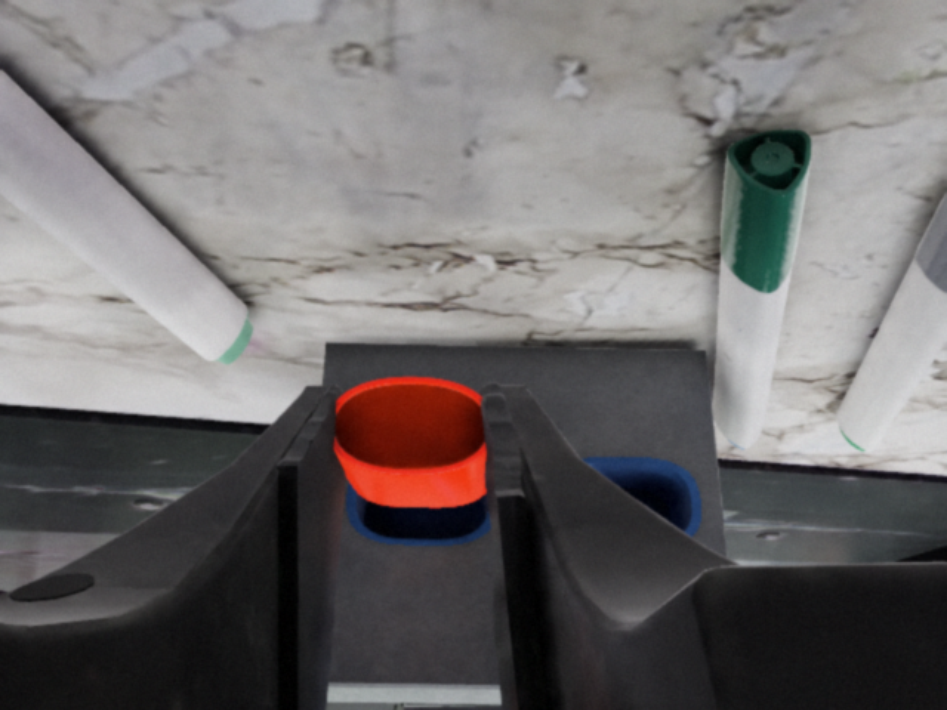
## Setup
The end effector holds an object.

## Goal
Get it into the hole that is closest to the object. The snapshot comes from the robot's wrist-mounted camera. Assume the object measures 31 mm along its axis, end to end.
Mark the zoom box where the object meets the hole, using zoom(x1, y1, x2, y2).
zoom(310, 300, 610, 600)
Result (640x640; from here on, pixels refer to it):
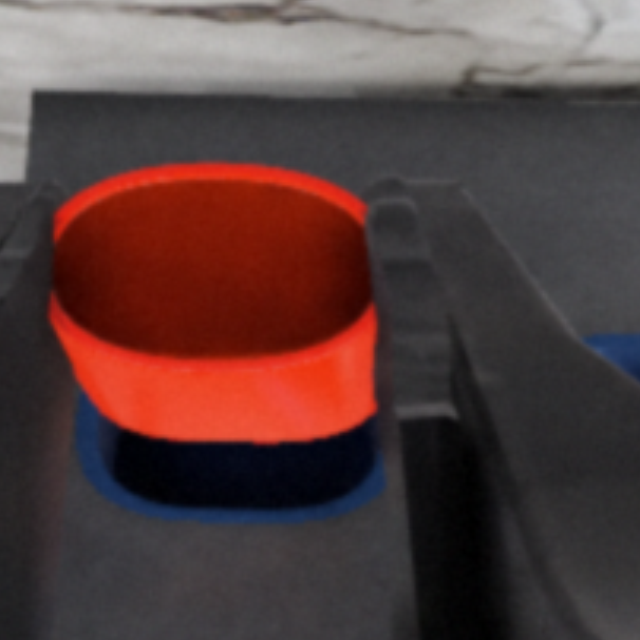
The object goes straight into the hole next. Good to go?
No. Swing the object's back end 2° right and 7° to the far side, pivoting on its leading end. Then guide it straight in.
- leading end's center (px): (238, 345)
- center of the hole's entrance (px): (239, 421)
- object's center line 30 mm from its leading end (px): (214, 267)
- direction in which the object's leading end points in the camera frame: [0.00, 0.30, 0.96]
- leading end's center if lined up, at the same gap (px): (232, 343)
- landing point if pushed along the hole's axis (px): (244, 423)
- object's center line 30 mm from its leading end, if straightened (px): (226, 216)
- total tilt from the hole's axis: 7°
